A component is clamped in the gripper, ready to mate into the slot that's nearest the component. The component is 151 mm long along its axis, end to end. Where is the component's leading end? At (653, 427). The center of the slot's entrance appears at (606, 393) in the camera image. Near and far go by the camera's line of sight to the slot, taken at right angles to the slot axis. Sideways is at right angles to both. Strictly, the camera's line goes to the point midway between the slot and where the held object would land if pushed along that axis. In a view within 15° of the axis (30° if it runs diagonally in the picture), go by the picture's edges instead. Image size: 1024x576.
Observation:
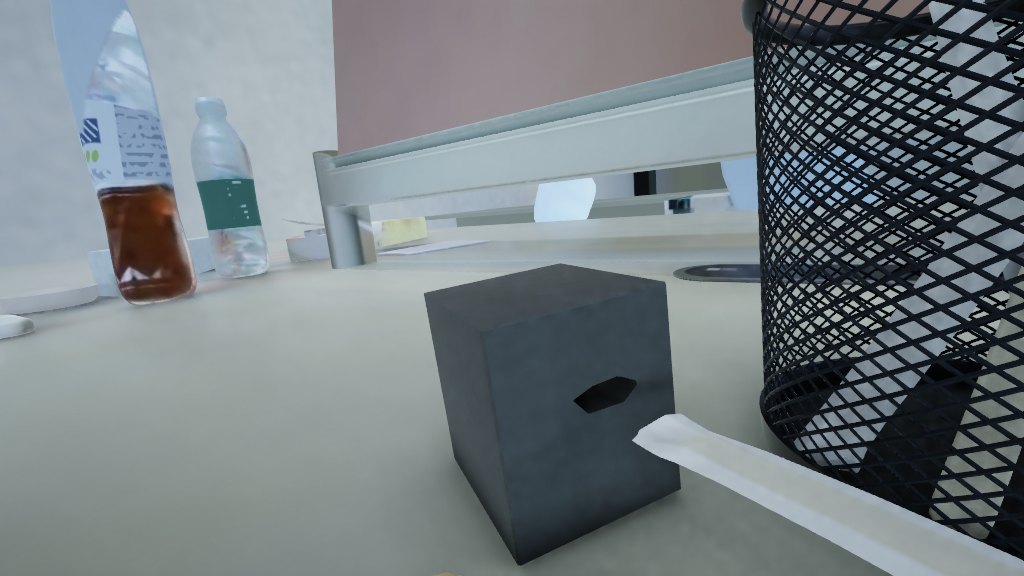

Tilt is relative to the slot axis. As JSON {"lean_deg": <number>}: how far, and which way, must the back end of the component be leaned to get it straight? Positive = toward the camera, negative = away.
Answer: {"lean_deg": 7}
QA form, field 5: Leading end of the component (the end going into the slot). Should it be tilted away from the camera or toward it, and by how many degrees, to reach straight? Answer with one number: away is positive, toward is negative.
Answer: 7°
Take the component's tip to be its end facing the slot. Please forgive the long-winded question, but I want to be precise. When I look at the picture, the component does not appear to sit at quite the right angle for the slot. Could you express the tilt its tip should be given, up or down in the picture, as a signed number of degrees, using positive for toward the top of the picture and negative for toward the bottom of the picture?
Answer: +5°
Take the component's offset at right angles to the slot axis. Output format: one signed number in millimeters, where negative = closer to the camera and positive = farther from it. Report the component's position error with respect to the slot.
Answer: -2
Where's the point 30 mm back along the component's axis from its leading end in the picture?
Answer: (915, 551)
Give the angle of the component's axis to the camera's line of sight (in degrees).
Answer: 54 deg
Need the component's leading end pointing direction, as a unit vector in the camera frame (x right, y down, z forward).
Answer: [-0.53, -0.12, 0.84]
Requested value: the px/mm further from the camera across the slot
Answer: 4.5
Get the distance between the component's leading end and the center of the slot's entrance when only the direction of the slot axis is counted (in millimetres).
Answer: 14 mm
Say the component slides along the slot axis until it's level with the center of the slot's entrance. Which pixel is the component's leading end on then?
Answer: (598, 393)
